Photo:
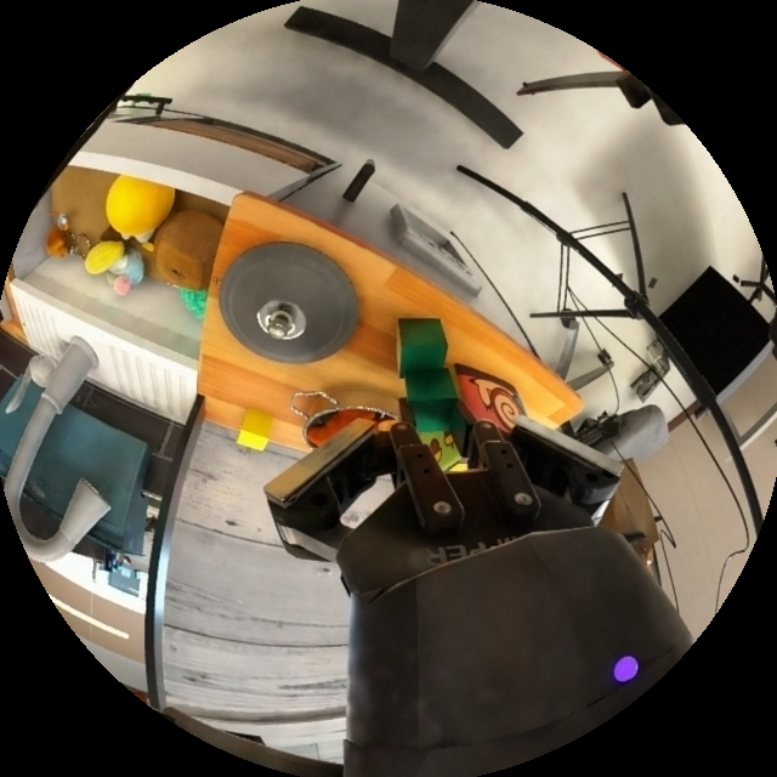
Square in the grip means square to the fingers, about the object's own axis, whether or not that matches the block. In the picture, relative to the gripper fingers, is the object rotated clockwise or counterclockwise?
It's rotated counterclockwise.
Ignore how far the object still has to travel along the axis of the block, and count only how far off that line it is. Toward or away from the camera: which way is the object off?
Away from the camera
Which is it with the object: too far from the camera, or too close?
Too far from the camera, 19 mm.
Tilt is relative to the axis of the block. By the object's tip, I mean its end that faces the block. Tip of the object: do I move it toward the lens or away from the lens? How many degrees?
Toward the lens, 9°
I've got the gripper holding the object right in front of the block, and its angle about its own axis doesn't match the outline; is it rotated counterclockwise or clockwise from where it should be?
It's rotated 4° counterclockwise from where it should be.
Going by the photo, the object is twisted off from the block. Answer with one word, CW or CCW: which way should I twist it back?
CW
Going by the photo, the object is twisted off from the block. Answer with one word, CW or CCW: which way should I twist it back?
CW
